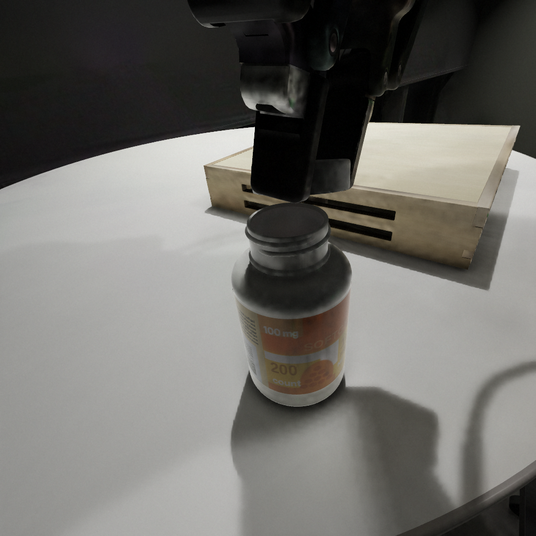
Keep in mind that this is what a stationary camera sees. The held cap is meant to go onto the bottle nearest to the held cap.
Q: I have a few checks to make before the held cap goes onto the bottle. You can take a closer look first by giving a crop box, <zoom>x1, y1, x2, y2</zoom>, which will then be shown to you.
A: <zoom>180, 90, 400, 310</zoom>
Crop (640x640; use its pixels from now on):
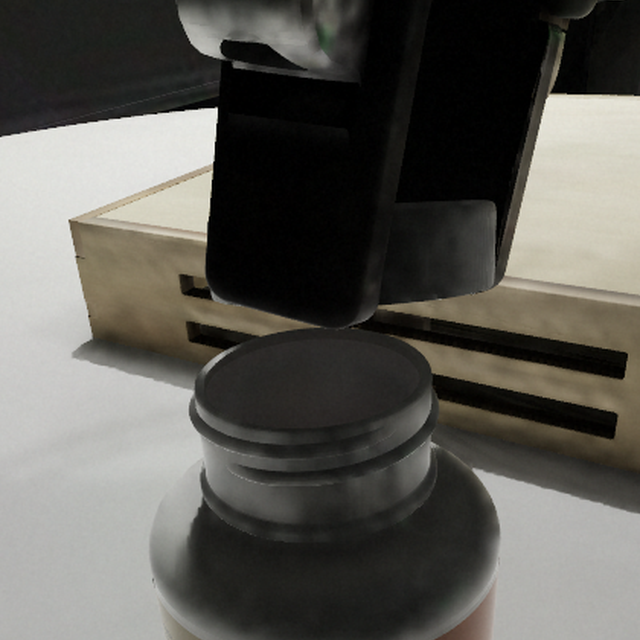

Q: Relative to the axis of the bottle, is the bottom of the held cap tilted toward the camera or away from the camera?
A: Toward

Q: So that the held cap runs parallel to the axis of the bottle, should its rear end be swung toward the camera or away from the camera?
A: Toward
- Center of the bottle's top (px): (311, 373)
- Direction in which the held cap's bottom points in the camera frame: [0.06, 0.93, 0.35]
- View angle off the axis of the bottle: 64°
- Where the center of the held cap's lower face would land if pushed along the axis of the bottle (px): (352, 351)

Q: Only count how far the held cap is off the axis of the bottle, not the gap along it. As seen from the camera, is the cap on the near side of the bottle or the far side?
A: far

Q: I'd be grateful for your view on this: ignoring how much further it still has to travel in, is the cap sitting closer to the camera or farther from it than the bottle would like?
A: farther
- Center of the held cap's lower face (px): (350, 289)
